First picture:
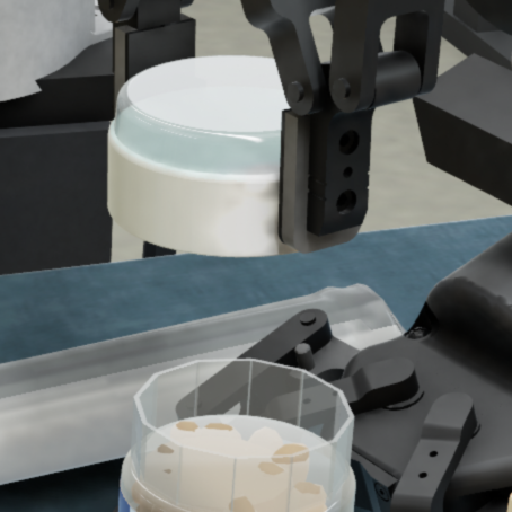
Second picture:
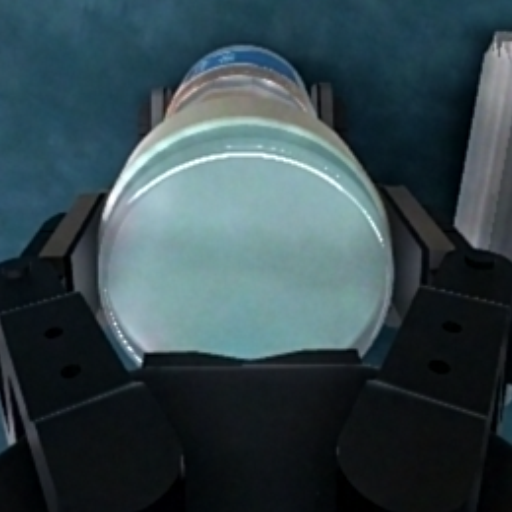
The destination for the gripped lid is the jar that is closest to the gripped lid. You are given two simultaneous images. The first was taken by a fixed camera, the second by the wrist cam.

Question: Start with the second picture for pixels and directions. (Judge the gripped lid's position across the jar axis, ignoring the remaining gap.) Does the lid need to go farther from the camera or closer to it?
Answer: Farther from the camera, by 6.3 mm.

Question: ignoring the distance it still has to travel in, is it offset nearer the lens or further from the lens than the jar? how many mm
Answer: nearer the lens, 6.3 mm
